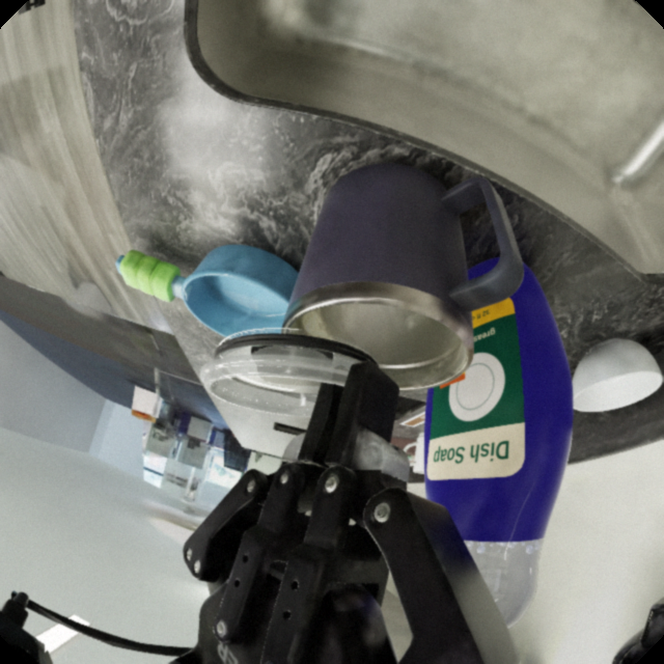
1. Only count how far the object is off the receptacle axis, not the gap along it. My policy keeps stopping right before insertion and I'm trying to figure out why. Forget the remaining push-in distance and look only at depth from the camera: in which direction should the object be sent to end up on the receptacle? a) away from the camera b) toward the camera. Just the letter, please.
b
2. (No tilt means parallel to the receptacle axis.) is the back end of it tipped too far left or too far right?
right
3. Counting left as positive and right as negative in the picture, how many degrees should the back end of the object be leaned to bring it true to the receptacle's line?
8°
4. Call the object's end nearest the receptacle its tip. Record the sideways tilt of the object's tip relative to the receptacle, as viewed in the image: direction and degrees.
Left, 8°
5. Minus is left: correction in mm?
36 mm
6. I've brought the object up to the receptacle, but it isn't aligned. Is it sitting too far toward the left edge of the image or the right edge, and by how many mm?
The left edge, 36 mm
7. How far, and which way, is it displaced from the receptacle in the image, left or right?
36 mm left
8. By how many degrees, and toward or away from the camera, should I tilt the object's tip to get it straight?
4 degrees, away from the camera.
